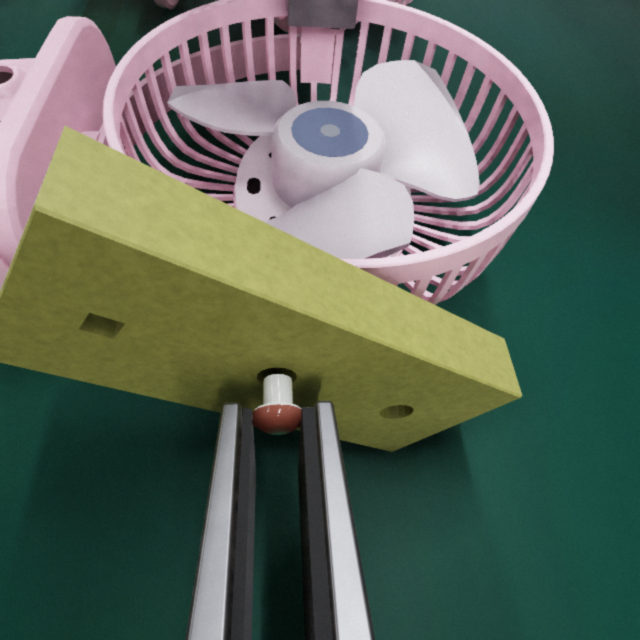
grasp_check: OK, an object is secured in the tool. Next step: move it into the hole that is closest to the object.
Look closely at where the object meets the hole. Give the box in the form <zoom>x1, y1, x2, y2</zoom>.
<zoom>190, 300, 330, 440</zoom>
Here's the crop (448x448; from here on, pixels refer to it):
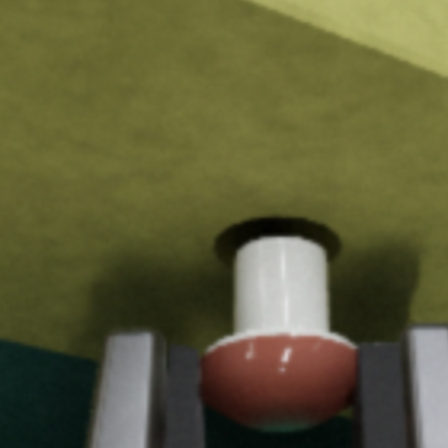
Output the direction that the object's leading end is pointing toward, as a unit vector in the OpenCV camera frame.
[-0.06, -0.83, 0.56]
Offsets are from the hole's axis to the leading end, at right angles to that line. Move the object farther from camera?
Yes
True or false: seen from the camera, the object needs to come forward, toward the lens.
False
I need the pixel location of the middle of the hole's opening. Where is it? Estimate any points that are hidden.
(277, 247)
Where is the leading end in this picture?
(281, 258)
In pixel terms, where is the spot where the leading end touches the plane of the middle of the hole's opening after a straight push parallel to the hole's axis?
(280, 217)
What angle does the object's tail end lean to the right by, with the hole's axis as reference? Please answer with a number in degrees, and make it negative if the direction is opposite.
-0.1
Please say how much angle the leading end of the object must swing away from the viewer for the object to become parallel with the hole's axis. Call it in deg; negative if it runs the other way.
-0.3
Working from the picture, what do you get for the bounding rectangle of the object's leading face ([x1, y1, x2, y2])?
[235, 236, 326, 278]
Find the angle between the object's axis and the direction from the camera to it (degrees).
62.7°
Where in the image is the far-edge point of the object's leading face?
(281, 278)
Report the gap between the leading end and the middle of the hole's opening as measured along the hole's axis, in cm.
0.34 cm
